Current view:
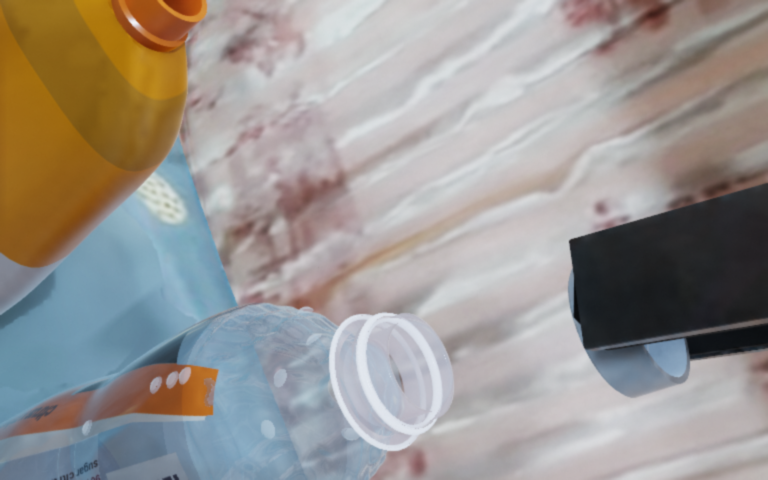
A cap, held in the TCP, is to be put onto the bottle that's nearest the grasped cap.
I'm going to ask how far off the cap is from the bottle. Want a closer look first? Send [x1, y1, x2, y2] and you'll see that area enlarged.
[340, 60, 760, 480]
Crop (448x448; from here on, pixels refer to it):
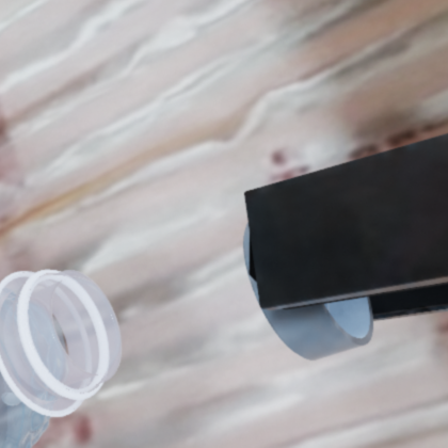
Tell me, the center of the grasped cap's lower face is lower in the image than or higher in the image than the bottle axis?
Lower
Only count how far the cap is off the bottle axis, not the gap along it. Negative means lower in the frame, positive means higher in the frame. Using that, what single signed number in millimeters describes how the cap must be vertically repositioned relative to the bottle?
+8.1 mm
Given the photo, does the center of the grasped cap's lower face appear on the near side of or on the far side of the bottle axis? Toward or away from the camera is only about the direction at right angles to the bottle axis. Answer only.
Far side
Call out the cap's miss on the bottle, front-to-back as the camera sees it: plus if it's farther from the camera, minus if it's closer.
+2.0 mm
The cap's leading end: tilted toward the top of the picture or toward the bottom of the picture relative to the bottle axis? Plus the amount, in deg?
0°
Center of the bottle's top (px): (85, 324)
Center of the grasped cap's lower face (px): (283, 286)
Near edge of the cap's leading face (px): (254, 299)
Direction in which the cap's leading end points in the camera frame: [-0.73, 0.40, 0.55]
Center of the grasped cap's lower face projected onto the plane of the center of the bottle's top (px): (101, 353)
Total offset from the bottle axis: 8.4 mm
